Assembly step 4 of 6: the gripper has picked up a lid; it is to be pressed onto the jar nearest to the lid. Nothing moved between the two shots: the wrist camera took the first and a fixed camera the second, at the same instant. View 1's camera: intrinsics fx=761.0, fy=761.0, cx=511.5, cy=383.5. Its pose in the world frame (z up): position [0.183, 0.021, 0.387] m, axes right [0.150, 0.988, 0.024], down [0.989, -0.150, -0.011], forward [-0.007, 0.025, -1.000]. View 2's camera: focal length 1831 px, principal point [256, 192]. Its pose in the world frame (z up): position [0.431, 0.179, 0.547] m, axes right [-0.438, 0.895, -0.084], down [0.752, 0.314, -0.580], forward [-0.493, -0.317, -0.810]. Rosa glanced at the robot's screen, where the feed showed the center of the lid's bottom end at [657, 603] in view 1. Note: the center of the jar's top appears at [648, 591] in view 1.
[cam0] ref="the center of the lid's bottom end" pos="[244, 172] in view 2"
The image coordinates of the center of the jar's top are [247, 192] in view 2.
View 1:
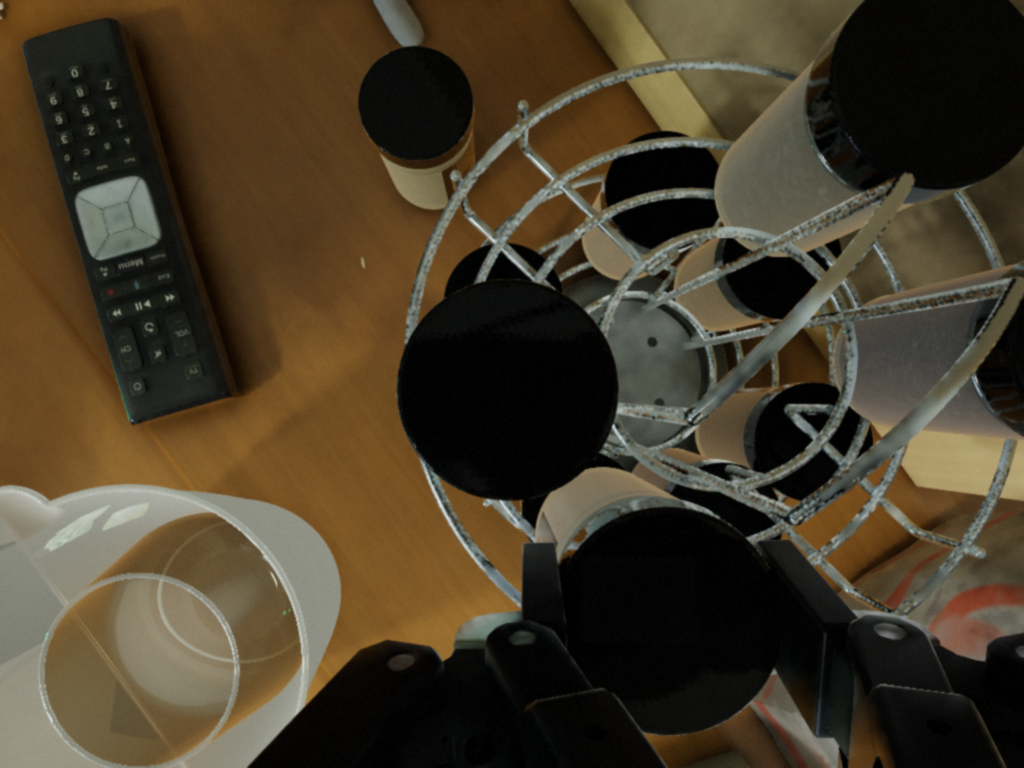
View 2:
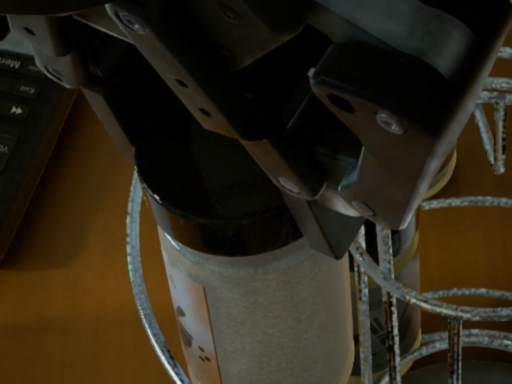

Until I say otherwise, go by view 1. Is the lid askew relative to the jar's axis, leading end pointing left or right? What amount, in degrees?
3 deg right

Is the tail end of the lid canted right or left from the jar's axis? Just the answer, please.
left

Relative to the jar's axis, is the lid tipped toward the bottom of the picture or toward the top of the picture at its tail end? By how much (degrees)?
1 deg down

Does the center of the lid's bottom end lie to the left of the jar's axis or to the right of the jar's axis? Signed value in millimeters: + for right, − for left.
0
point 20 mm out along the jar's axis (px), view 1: [669, 618]
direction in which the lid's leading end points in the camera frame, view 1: [0.04, 0.00, 1.00]
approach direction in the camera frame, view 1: [-0.02, 0.01, 1.00]
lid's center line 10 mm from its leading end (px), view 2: [238, 144]
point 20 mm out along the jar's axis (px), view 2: [239, 138]
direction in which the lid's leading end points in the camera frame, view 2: [0.14, 0.59, 0.79]
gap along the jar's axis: 8 mm
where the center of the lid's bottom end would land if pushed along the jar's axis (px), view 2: [248, 194]
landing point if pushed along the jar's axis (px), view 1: [649, 593]

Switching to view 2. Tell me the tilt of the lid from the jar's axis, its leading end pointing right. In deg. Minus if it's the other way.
3

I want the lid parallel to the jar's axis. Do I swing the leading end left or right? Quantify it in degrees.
3 deg left
